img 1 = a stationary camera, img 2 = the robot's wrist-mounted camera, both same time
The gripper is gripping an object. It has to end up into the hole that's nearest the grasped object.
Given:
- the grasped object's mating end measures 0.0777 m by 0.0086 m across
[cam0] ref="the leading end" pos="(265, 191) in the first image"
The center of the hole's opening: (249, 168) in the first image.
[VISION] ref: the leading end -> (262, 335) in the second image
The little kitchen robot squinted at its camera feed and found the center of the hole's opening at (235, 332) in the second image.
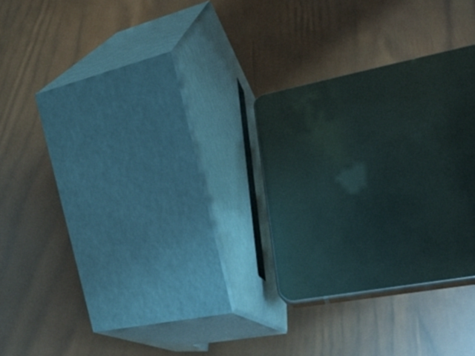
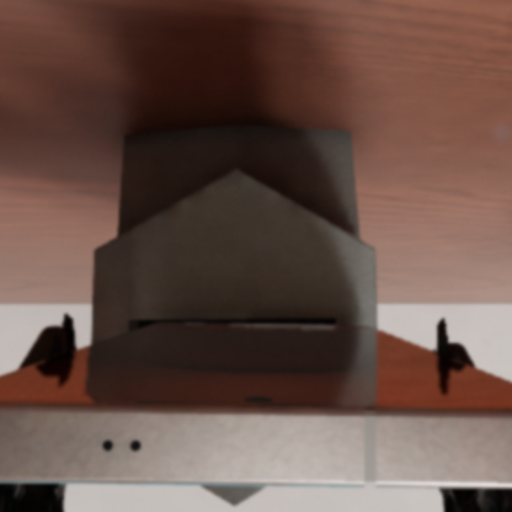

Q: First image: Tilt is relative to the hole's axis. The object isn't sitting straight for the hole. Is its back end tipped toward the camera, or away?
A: Away
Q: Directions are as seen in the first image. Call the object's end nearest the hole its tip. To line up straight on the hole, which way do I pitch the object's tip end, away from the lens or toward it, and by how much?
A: Away from the lens, 3°
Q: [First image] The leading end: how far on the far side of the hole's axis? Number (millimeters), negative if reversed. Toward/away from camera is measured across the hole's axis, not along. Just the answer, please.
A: -5
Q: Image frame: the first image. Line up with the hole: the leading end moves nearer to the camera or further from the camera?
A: further
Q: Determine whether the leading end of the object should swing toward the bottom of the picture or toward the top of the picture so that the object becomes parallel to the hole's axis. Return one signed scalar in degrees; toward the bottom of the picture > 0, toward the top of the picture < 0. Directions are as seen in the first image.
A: 1
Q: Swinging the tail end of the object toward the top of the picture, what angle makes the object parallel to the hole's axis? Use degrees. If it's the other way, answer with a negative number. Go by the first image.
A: 1
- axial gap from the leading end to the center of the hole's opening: 5 mm
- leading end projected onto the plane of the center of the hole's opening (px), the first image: (252, 193)
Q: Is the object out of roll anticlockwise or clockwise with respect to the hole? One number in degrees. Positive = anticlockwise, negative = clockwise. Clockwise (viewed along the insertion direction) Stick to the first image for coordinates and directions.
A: -1
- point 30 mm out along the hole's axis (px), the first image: (334, 149)
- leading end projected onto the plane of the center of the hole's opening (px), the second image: (262, 333)
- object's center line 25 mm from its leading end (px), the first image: (339, 177)
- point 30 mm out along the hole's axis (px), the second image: (231, 344)
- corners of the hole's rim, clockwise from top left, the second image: (128, 320), (341, 318), (341, 345), (128, 347)
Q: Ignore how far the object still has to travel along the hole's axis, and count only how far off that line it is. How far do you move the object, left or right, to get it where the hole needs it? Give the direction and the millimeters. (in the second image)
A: 10 mm left
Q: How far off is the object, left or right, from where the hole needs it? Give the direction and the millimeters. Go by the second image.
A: 10 mm right
